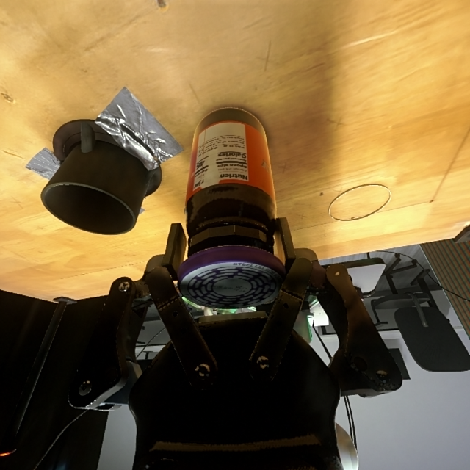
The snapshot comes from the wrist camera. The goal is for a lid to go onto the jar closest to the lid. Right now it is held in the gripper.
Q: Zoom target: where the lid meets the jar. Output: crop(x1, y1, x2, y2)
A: crop(140, 170, 300, 330)
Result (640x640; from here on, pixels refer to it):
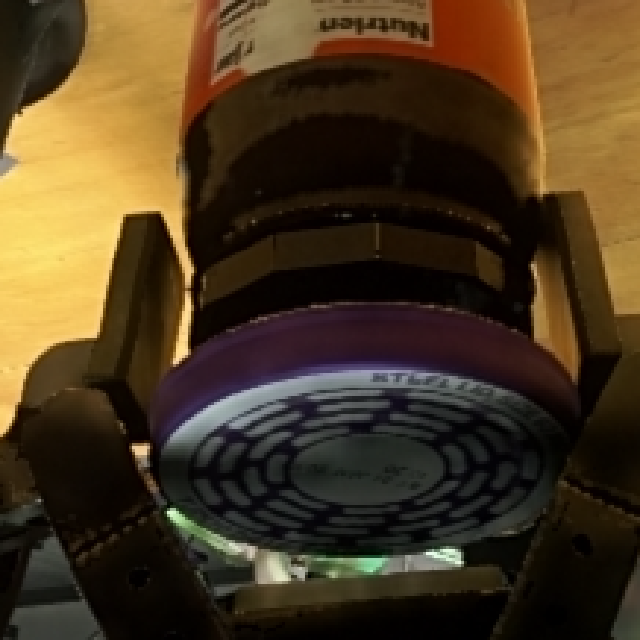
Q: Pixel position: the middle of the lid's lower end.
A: x=365, y=427
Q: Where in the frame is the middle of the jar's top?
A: x=363, y=352
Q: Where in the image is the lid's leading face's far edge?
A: x=367, y=515
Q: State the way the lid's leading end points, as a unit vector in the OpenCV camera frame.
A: [-0.04, -0.77, 0.64]
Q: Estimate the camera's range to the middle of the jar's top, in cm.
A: 15.2 cm
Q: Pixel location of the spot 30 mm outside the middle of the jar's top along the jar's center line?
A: x=365, y=527
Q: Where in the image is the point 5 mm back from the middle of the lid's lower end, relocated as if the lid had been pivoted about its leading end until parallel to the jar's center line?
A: x=366, y=458
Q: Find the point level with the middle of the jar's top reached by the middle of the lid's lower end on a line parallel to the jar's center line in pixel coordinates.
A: x=364, y=337
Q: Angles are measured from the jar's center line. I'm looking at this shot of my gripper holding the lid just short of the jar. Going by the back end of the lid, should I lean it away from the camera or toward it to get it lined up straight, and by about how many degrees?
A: Away from the camera, 8°
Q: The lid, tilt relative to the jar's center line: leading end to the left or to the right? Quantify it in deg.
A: 1° left
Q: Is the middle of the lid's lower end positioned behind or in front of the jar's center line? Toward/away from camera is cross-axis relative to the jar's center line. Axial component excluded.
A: In front
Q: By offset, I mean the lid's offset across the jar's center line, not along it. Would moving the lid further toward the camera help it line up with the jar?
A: No
